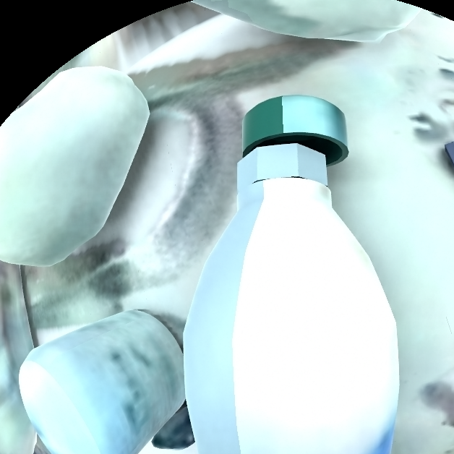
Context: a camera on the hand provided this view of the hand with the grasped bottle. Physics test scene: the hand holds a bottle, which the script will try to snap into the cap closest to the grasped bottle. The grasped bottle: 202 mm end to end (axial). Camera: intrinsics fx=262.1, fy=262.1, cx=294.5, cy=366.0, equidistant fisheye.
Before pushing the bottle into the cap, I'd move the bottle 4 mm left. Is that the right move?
No. That move goes the wrong way. Swing the bottle's rear end 6° away from the camera, pivoting on its leading end. Move the bottle 4 mm right. Then push it straight in.
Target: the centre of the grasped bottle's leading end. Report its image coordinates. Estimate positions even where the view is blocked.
x=282, y=164
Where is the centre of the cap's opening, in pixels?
x=295, y=154
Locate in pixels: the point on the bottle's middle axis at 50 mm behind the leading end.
x=288, y=314
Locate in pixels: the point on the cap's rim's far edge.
x=295, y=169
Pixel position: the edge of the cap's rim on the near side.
x=296, y=134
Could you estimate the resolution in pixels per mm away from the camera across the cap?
1.1
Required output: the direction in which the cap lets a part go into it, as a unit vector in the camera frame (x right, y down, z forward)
[-0.04, -0.92, -0.39]
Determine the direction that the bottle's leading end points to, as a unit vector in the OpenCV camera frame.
[-0.04, -0.96, -0.28]
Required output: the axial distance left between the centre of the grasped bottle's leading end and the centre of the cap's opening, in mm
4 mm
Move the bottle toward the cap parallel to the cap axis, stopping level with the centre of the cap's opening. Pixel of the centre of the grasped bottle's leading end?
x=282, y=154
